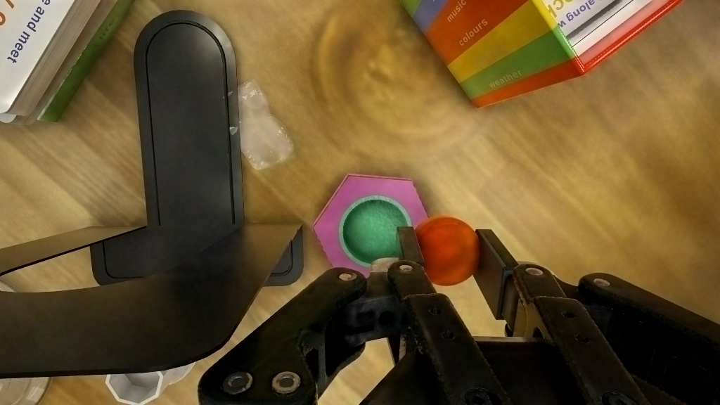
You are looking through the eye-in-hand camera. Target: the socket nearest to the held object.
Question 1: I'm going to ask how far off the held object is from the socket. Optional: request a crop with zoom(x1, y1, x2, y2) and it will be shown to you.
zoom(290, 120, 540, 370)
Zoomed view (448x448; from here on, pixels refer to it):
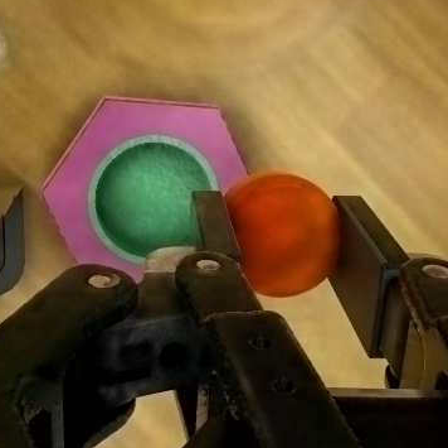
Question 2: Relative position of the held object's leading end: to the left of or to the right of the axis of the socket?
Right
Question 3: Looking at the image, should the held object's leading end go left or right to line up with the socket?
Left
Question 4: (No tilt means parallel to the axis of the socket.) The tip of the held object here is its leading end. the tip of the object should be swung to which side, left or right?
left
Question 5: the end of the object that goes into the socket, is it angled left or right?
right
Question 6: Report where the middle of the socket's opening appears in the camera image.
(153, 200)
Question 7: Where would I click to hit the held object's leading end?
(271, 228)
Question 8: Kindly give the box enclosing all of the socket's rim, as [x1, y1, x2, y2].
[94, 142, 212, 258]
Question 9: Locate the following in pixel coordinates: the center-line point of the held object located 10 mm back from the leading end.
(281, 236)
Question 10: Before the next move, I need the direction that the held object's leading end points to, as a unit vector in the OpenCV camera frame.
[-0.02, -0.07, 1.00]
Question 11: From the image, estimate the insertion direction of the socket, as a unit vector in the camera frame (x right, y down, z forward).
[-0.05, -0.13, 0.99]
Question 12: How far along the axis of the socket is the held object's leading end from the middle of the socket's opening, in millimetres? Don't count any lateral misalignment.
Hard to tell when looking along the axis: roughly 18 to 40 mm. A side view would settle it.
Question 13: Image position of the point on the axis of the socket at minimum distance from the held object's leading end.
(166, 229)
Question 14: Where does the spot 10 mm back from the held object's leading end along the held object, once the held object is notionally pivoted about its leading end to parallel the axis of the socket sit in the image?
(282, 239)
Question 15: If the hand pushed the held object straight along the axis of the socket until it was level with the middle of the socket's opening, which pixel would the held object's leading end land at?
(241, 200)
